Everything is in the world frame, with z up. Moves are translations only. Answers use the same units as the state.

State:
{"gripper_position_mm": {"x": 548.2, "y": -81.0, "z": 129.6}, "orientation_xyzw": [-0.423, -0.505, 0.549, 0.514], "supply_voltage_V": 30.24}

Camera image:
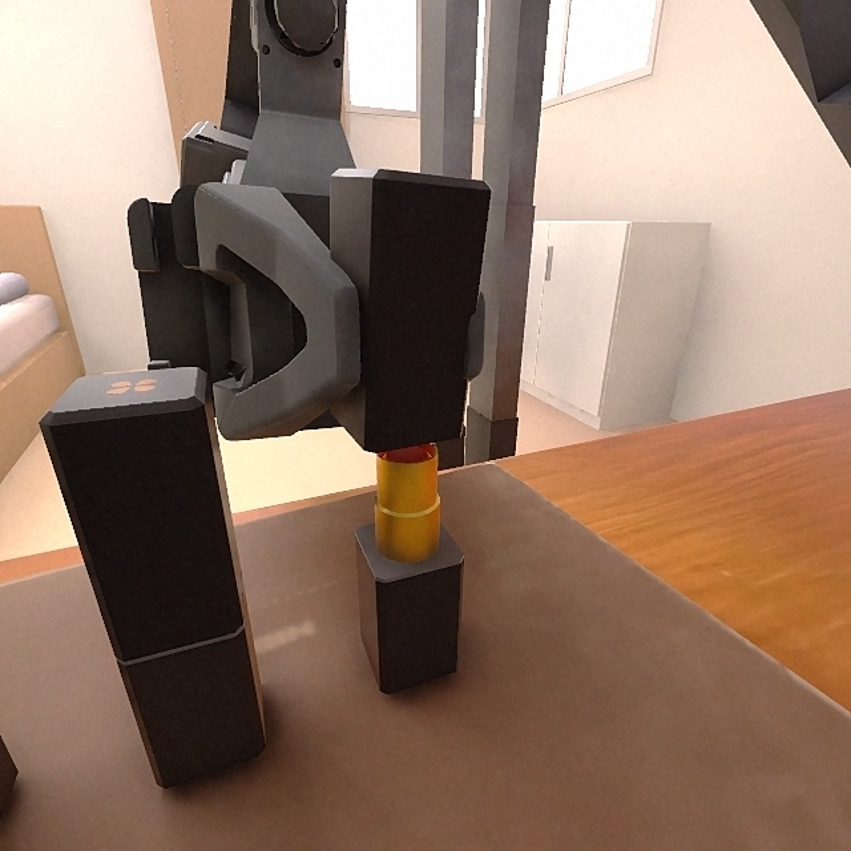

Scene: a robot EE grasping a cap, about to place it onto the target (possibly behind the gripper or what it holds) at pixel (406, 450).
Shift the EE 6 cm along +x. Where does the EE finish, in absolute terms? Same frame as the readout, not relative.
{"x": 608.2, "y": -81.0, "z": 129.6}
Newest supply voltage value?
30.24 V
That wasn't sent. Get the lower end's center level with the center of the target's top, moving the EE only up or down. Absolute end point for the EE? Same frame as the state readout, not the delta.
{"x": 548.2, "y": -81.0, "z": 121.6}
